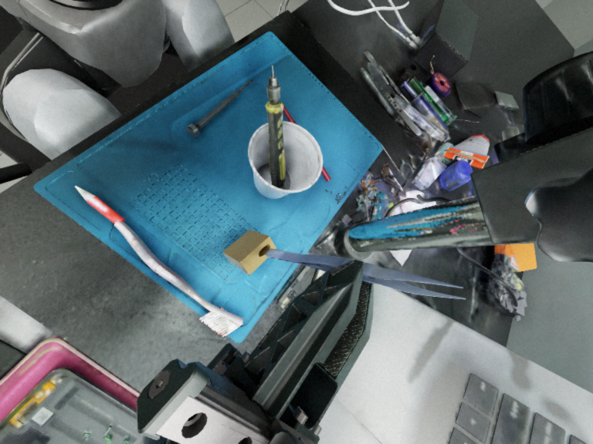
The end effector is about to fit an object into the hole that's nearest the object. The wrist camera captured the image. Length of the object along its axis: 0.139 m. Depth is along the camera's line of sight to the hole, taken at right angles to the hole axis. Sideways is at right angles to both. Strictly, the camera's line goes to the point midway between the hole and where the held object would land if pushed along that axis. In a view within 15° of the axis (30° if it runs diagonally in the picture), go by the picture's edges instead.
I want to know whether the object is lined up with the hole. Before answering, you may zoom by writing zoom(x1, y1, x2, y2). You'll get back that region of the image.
zoom(210, 200, 310, 300)
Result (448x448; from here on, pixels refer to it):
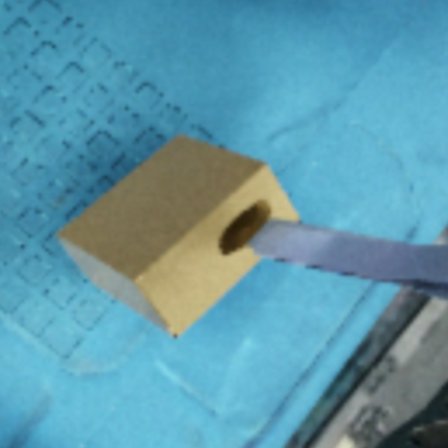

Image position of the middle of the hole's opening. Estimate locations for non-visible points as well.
[245, 227]

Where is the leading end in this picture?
[260, 233]

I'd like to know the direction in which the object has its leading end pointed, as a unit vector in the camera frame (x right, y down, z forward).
[-0.67, -0.02, 0.74]

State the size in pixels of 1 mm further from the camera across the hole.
4.0

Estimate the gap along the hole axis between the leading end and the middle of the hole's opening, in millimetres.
9

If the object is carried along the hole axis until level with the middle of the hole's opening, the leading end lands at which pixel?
[235, 222]

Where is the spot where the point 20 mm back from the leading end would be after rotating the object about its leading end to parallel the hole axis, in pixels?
[320, 259]

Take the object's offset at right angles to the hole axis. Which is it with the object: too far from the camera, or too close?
Too close to the camera, 3 mm.

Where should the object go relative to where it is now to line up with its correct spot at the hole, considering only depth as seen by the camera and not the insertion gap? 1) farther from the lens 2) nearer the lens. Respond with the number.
1

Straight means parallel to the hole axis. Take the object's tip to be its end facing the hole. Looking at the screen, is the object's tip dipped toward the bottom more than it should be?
Yes

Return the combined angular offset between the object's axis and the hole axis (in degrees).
6.5
